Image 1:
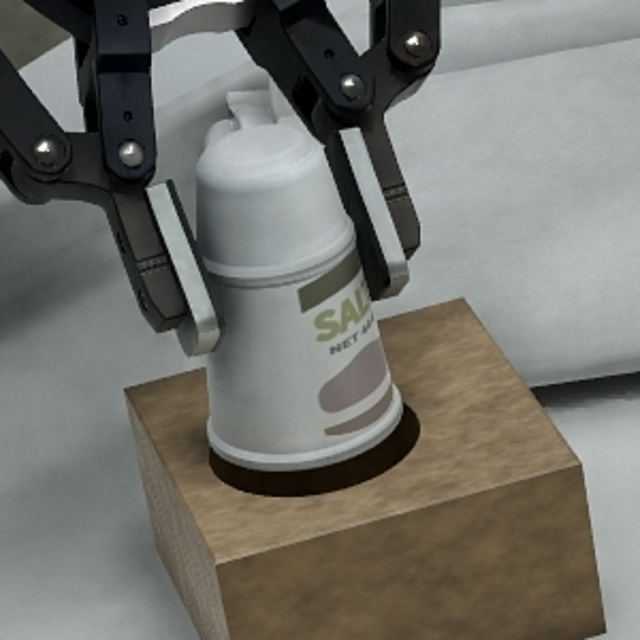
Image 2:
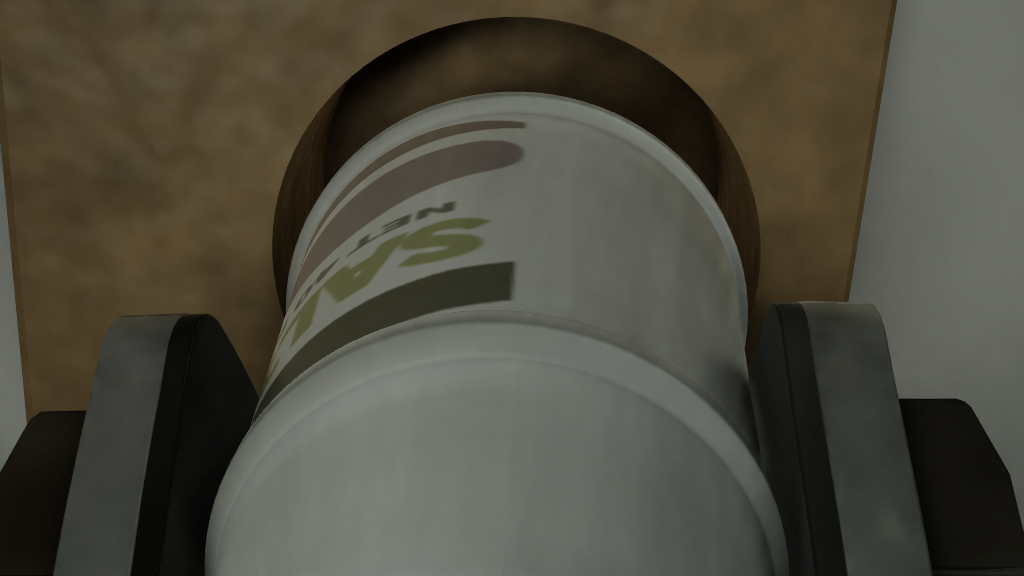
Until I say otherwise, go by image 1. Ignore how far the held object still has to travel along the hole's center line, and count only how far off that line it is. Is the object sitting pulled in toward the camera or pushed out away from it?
Pushed out away from the camera, 4.2 mm.

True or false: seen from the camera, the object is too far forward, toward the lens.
False

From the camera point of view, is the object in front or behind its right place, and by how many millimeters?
Behind, 4.2 mm

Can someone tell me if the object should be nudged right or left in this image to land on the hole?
It should be nudged right.
